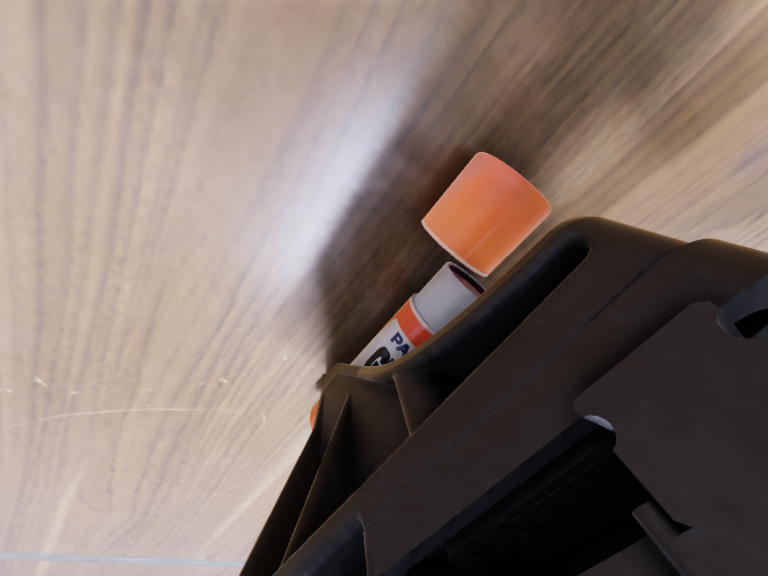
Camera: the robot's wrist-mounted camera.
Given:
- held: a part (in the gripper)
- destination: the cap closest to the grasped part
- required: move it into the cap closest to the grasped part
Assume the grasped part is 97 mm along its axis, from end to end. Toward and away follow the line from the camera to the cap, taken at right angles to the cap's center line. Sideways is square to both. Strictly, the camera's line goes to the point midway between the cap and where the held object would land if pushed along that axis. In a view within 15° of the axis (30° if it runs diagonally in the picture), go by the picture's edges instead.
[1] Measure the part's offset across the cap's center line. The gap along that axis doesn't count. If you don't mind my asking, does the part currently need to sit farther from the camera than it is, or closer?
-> closer
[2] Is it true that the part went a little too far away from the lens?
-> Yes
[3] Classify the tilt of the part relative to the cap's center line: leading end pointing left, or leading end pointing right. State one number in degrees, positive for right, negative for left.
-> 0
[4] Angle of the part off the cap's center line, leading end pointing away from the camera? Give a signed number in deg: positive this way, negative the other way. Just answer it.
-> 0
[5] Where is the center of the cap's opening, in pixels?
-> [454, 247]
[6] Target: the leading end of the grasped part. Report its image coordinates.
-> [472, 284]
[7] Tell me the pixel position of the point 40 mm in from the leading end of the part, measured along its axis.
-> [403, 352]
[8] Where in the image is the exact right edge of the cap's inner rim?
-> [484, 274]
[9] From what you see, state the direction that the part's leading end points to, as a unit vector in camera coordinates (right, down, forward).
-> [0.59, -0.71, -0.40]
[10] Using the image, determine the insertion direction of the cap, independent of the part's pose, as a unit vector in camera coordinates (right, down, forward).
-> [0.59, -0.70, -0.40]
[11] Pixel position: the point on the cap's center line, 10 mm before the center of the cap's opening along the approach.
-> [433, 270]
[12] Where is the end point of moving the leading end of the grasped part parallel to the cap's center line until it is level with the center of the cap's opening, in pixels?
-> [486, 270]
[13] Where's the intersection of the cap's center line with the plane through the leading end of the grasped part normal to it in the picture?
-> [440, 262]
